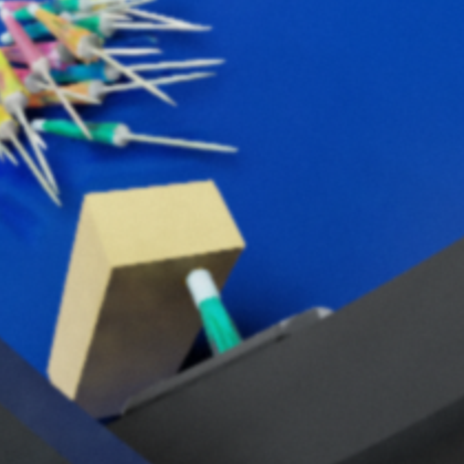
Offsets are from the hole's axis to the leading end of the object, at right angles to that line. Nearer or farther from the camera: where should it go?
farther
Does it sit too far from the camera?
No.
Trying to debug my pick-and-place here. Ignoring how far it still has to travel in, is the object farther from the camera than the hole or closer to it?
Closer
